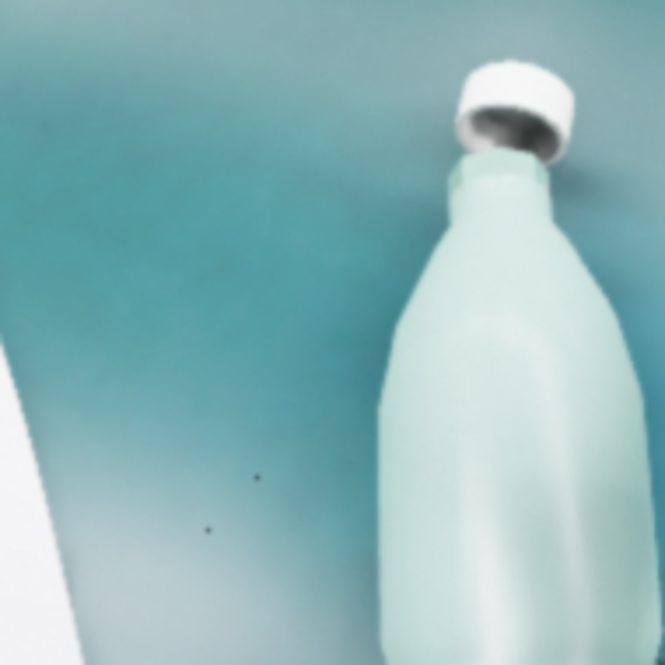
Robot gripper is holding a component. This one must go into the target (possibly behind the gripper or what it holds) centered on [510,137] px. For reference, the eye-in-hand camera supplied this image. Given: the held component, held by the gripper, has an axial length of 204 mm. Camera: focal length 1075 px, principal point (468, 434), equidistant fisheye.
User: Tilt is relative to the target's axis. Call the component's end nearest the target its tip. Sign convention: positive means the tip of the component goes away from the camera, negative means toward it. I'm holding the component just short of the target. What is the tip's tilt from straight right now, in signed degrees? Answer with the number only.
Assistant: 2
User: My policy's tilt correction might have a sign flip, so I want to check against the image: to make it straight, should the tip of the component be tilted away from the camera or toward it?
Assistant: The tip should be tilted toward the camera.
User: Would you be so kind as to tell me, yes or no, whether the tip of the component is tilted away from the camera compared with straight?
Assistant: Yes
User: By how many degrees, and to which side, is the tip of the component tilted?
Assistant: 13° to the left
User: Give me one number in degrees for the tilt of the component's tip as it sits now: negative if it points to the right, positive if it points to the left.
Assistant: +13°
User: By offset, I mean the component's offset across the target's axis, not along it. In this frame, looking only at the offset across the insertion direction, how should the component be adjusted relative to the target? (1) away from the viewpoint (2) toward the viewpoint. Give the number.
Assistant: 1
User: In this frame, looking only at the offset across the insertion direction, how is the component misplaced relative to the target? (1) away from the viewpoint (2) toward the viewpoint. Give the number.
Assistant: 2
